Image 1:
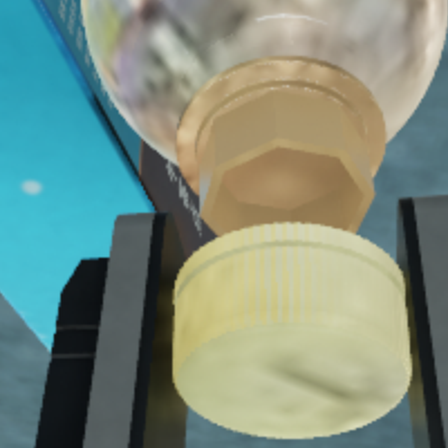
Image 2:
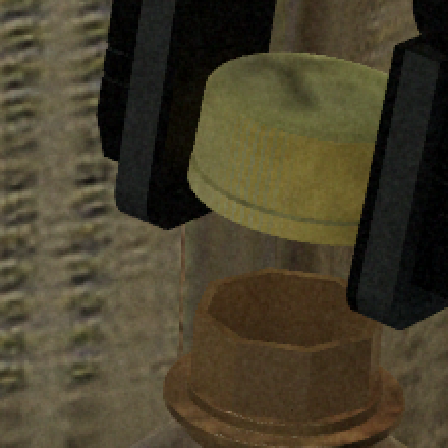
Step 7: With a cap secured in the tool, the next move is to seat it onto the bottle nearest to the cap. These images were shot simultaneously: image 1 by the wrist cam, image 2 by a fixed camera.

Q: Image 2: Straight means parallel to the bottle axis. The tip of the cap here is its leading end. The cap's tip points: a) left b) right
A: a

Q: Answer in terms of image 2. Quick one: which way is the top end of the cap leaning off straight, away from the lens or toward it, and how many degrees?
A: Away from the lens, 2°
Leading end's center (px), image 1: (290, 295)
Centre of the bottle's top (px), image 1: (286, 205)
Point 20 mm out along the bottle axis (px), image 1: (296, 314)
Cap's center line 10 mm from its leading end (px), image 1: (290, 360)
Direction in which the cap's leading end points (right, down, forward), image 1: [0.01, -0.83, 0.56]
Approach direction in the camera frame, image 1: [-0.05, -0.78, 0.63]
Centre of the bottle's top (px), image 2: (289, 308)
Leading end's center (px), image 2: (304, 195)
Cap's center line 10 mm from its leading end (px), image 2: (317, 124)
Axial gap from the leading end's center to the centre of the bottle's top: 16 mm
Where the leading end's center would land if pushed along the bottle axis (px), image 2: (295, 309)
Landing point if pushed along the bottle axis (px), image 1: (283, 208)
